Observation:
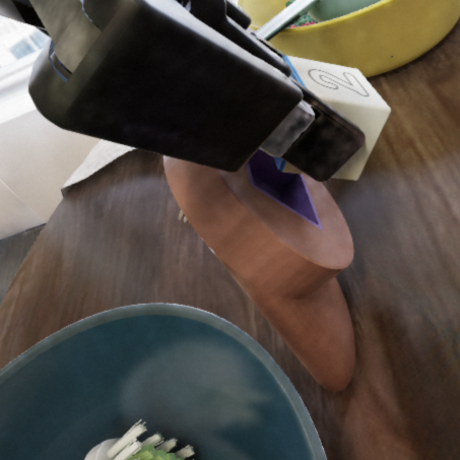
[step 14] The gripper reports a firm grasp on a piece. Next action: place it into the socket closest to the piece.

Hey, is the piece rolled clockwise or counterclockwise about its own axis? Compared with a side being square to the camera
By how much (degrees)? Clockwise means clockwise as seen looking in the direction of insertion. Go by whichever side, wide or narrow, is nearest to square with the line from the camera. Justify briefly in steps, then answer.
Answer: Across its leading end, its midline runs from [267, 147] to [343, 157]
Square to the camera, that would run from [267, 136] to [346, 169]
So it's rolled about 30° counterclockwise
So: counterclockwise, 30 degrees

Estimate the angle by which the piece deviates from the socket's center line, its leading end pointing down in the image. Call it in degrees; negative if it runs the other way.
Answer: +21

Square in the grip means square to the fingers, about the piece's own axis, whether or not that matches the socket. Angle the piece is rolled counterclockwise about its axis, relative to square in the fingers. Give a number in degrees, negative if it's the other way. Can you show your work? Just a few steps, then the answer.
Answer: Across its leading end, its midline runs from [267, 147] to [343, 157]
Square in the fingers, that would run from [267, 148] to [343, 157]
So it's rolled about 1° clockwise
So: -1

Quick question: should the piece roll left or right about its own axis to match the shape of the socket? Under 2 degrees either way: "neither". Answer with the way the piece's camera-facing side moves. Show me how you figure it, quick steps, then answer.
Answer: Across its leading end, its midline runs from [267, 147] to [343, 157]
Matched to the socket, that would run from [267, 146] to [344, 159]
So it's rolled about 4° right
So: left

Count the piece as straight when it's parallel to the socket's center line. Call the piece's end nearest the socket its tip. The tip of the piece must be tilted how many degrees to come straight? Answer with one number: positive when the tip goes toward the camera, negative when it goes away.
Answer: +15°

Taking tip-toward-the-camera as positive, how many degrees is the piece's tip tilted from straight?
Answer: -15 degrees
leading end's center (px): [306, 152]
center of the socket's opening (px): [279, 178]
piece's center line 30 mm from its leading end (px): [336, 81]
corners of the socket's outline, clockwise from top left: [241, 133], [299, 173], [319, 226], [254, 184]
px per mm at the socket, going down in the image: 2.7
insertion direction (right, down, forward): [-0.66, 0.67, 0.34]
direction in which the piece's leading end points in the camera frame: [-0.28, 0.82, 0.50]
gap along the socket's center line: 14.6 mm
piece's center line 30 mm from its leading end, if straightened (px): [366, 95]
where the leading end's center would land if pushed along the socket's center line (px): [279, 178]
